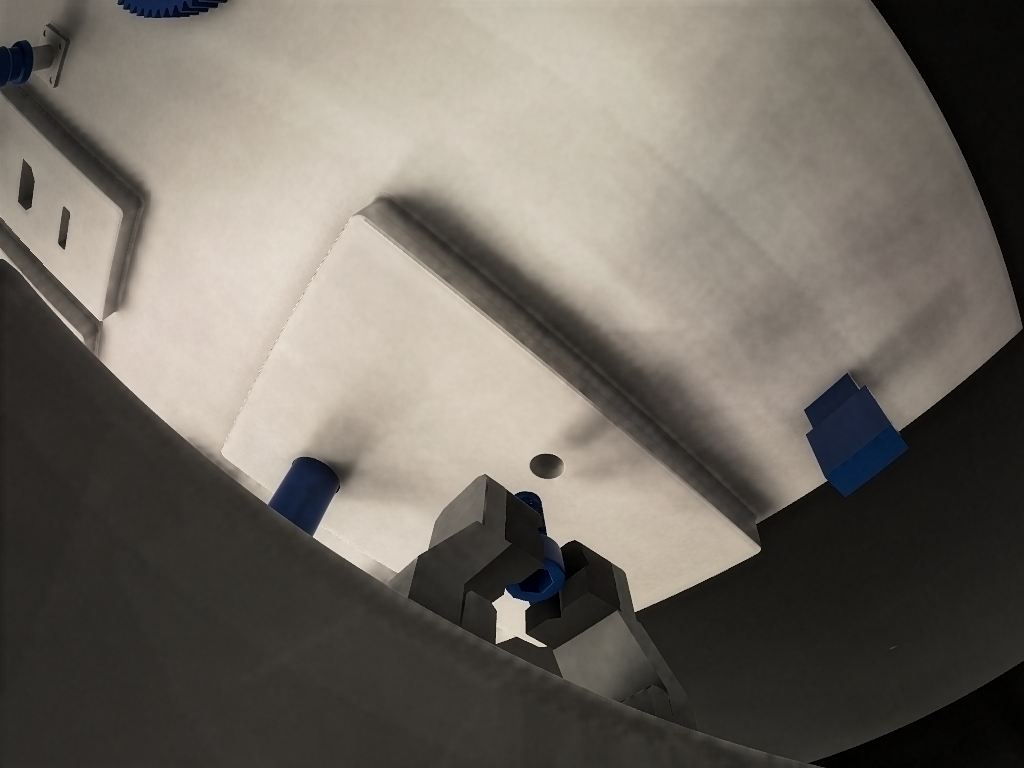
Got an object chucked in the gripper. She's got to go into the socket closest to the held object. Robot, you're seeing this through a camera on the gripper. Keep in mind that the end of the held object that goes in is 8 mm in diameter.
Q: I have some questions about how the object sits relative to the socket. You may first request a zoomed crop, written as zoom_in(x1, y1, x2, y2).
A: zoom_in(480, 420, 580, 520)
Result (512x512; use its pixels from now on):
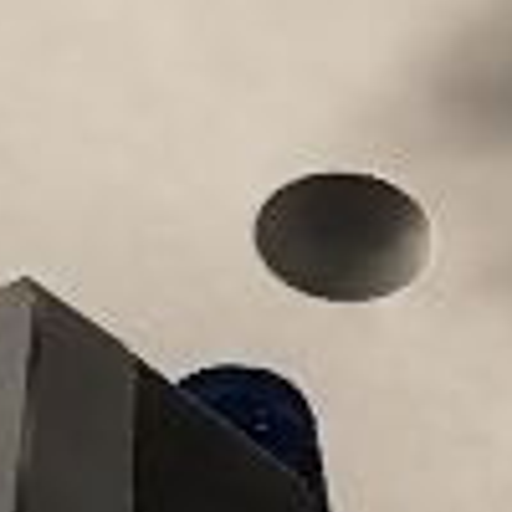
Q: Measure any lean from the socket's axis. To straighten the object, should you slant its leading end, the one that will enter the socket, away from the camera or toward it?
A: toward
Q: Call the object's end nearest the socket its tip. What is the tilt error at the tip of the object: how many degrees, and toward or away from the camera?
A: 15.6° away from the camera
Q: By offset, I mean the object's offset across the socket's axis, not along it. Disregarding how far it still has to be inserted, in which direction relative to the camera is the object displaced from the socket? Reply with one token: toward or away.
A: away
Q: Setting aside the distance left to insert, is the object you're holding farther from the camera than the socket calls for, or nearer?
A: Farther
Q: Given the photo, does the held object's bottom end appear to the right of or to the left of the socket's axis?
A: Left
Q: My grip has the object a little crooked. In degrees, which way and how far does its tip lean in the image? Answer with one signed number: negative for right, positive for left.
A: 9.2°
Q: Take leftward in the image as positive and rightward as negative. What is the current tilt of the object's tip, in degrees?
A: 9.2°
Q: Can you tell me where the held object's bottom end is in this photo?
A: [231, 427]
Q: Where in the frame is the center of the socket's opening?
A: [344, 239]
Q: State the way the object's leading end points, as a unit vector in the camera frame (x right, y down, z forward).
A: [-0.04, -0.34, 0.94]
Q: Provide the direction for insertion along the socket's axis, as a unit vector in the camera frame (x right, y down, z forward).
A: [0.14, -0.57, 0.81]
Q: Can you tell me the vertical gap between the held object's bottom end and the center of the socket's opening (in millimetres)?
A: 12 mm
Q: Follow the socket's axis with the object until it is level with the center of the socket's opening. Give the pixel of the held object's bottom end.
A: [257, 259]
